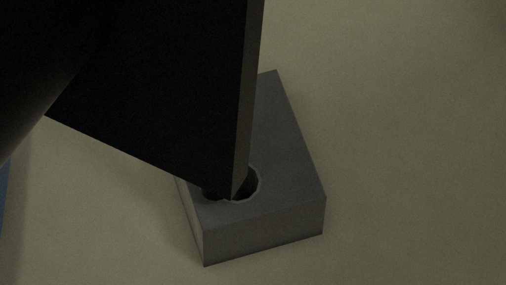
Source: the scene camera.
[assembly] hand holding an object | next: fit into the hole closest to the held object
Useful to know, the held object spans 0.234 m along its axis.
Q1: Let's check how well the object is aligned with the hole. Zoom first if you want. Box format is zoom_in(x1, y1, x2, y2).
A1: zoom_in(150, 120, 290, 260)
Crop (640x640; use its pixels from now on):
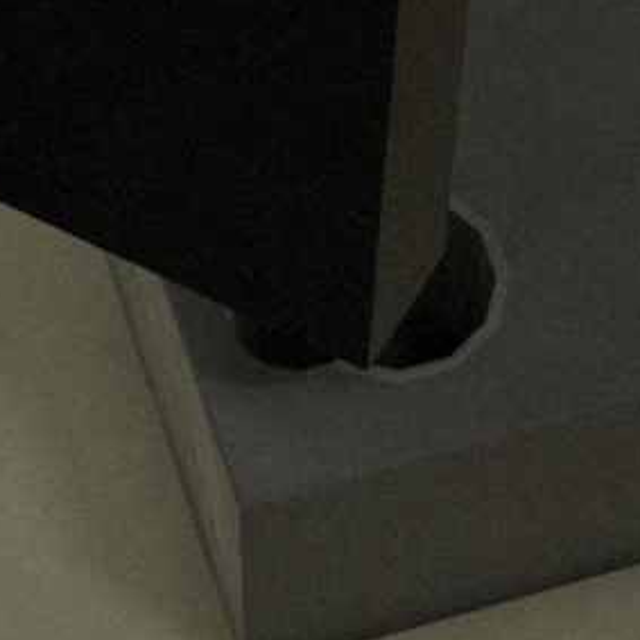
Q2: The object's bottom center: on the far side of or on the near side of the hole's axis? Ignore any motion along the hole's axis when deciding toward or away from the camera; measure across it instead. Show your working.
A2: Bottom at [296, 313], hole at [395, 280]
Gap along the axis ≈ 5.9 mm
Pushed straight in, it lands at [296, 357]
Its miss has a component of 75.8 px to the near side
Scale that way ≈ 13.49 px/mm
Offset = 75.8 / 13.49 = 5.6 mm
Answer: near side
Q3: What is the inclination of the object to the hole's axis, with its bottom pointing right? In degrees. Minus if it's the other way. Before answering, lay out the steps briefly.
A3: Bottom at [296, 313]
10 mm back along its center line: [297, 225]
If it were straight, that would be at [294, 235]
The difference has a component of 3.1 px right
At about 15.91 px/mm, that's 3.1 / 15.91 = 0.2 mm
Its back end leans asin(0.2 / 10) = 1° that way, so its bottom points left
Answer: -1
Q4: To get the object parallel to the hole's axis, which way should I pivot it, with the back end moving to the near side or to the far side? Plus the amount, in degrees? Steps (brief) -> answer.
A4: If it were straight, the object would be seen about 29° from end-on
It's seen about 33° from end-on
Its back end leans 33 - 29 = 4° to the far side, so its bottom points to the near side
Answer: 4 degrees to the near side
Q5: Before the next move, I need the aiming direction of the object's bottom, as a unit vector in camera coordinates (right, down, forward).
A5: [-0.03, 0.57, 0.82]
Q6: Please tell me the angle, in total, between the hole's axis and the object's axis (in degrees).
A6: 4
